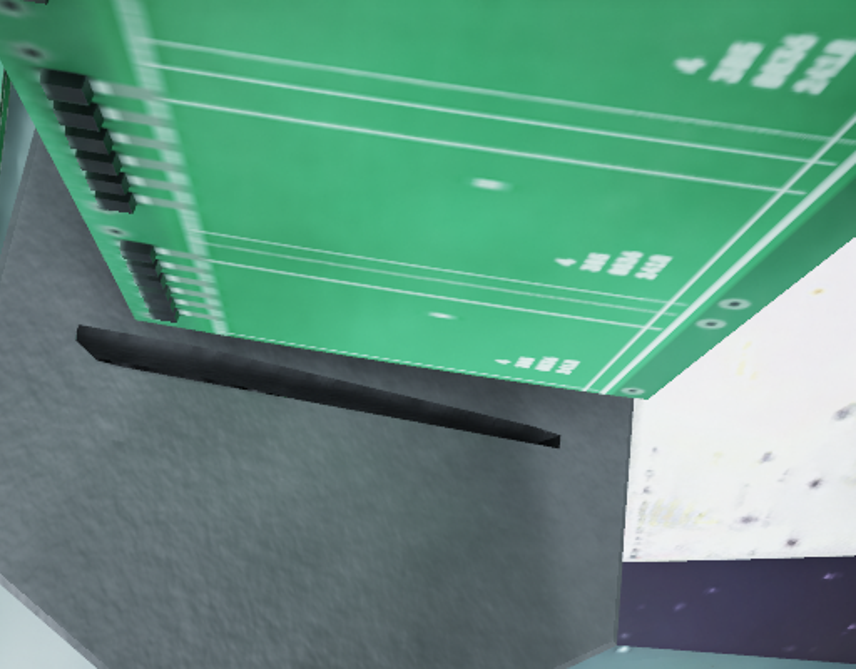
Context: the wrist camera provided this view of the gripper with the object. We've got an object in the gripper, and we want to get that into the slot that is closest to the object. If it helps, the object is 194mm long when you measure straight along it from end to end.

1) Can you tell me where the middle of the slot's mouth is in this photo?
(331, 389)
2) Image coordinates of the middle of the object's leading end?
(389, 357)
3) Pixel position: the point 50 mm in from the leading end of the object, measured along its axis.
(421, 225)
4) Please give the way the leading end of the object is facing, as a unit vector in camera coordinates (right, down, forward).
[-0.01, 0.31, 0.95]
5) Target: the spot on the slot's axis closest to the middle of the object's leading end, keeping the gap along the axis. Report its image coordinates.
(351, 374)
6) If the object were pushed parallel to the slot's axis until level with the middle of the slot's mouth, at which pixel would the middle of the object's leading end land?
(366, 372)
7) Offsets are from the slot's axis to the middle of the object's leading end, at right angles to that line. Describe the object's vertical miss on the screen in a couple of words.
Too far up
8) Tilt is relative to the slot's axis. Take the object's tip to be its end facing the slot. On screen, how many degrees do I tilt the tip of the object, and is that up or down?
3°, up
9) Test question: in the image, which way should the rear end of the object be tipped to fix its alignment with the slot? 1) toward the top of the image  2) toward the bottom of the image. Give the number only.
2
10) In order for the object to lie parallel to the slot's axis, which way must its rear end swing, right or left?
right
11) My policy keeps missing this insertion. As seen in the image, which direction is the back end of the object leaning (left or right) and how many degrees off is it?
Left, 15 degrees
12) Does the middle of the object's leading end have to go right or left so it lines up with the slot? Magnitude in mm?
left, 6.2 mm
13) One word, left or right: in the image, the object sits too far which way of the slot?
right
